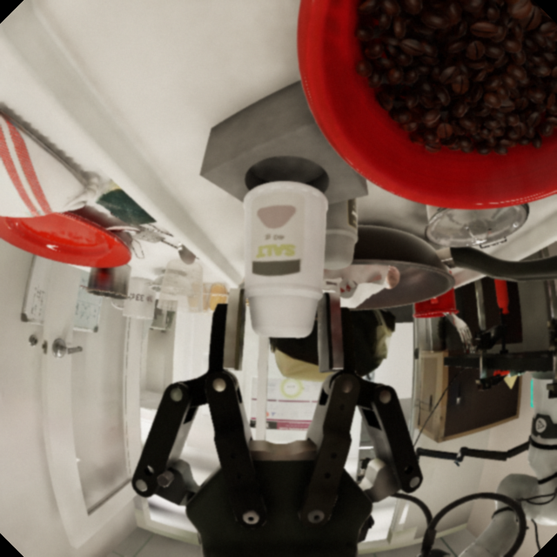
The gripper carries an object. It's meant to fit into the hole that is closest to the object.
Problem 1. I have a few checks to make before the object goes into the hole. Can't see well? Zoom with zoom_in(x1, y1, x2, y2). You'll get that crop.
zoom_in(130, 90, 440, 400)
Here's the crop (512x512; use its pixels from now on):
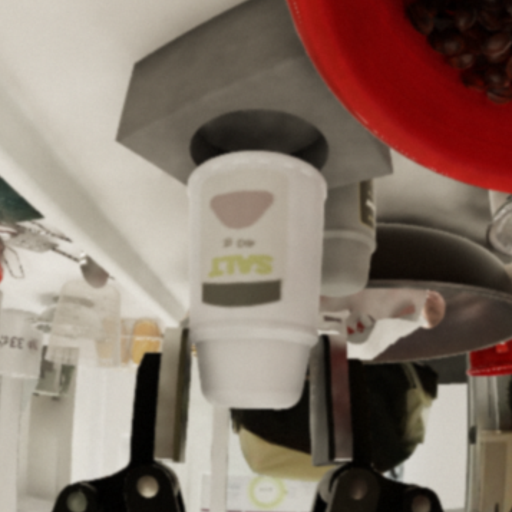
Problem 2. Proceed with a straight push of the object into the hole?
Yes. It's lined up and straight, so push it straight in.
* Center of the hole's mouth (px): (259, 154)
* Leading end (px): (257, 188)
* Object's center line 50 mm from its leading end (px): (253, 338)
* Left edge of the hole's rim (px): (190, 153)
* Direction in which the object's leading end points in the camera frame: [0.03, -0.97, 0.23]
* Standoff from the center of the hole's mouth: 14.6 mm
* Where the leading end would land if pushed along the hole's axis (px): (258, 153)
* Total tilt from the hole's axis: 1°
